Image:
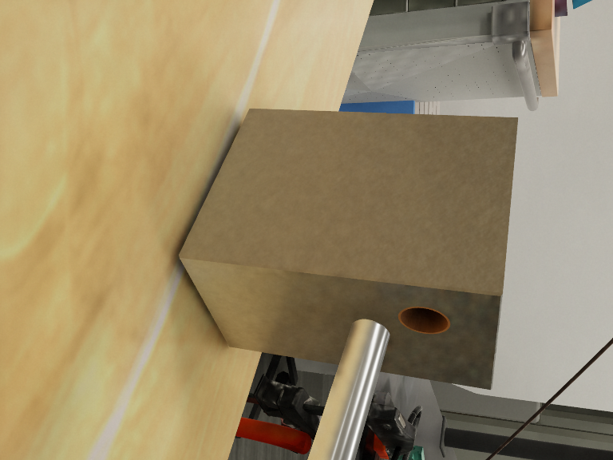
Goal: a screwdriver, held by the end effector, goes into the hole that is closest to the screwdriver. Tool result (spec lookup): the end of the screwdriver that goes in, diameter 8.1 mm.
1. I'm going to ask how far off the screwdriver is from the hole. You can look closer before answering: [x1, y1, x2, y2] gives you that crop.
[170, 150, 480, 460]
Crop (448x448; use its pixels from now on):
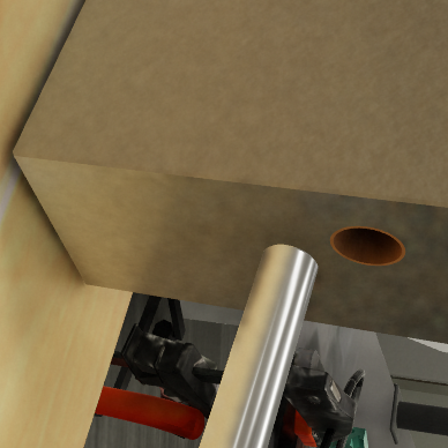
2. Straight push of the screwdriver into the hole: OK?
No. Tilt the screwdriver's back end 4° to the right, pivoting on its leading end. Shift the screwdriver 1.03 cm to the right and 0.57 cm away from the viewer. Then slide it straight in.
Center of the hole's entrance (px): (367, 246)
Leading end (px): (291, 257)
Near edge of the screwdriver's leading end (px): (293, 244)
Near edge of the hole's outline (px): (371, 229)
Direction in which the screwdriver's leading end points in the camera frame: [0.32, -0.76, 0.56]
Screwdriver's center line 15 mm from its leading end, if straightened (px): (268, 357)
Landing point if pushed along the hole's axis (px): (302, 211)
